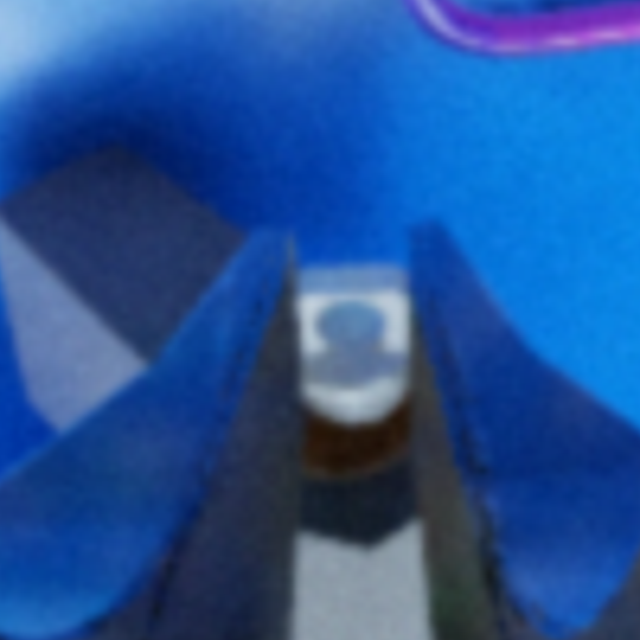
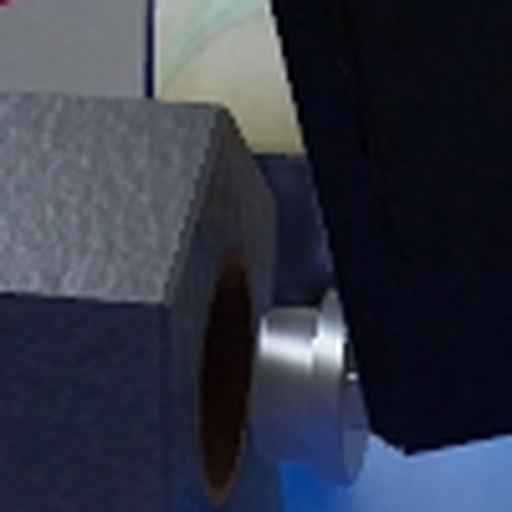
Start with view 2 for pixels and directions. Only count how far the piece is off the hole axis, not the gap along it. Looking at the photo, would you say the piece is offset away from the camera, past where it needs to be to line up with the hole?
No

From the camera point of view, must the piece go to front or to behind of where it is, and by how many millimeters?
To behind, 1.6 mm

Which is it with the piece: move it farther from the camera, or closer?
Move it farther from the camera, 1.6 mm.
